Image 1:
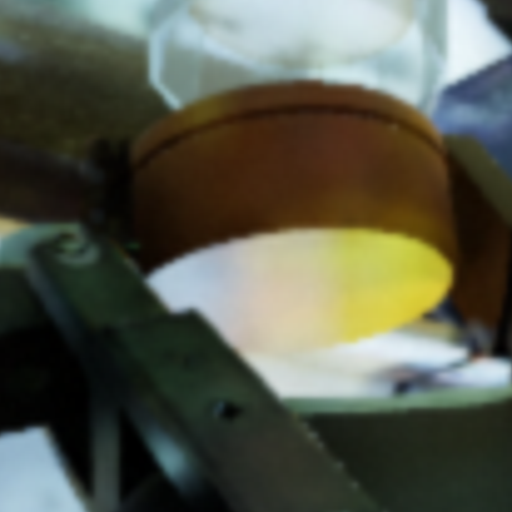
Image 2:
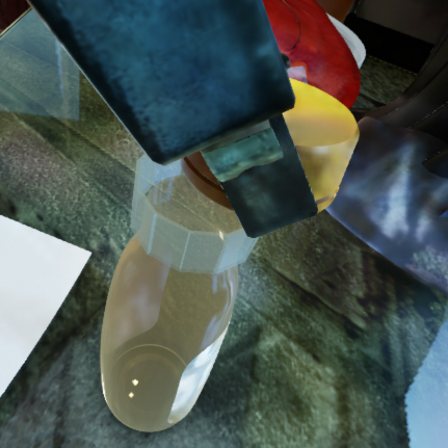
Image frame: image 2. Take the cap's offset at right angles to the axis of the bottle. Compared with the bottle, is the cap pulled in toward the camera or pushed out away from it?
Pushed out

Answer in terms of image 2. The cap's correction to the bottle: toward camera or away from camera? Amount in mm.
Toward camera, 4.6 mm.

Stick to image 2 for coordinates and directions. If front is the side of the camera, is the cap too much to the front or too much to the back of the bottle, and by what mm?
Too much to the back, 4.6 mm.

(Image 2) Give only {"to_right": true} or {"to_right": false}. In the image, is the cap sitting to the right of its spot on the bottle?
{"to_right": true}

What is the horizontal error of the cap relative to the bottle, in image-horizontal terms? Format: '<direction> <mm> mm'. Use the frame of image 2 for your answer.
right 15.1 mm

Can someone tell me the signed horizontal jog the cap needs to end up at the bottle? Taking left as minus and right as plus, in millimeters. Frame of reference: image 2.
-15.1 mm

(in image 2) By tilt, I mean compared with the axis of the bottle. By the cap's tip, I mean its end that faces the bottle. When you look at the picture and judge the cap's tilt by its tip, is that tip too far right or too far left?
The tip is too far right.

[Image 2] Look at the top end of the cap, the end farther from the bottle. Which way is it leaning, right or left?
Left

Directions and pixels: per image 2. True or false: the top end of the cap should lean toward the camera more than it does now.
True
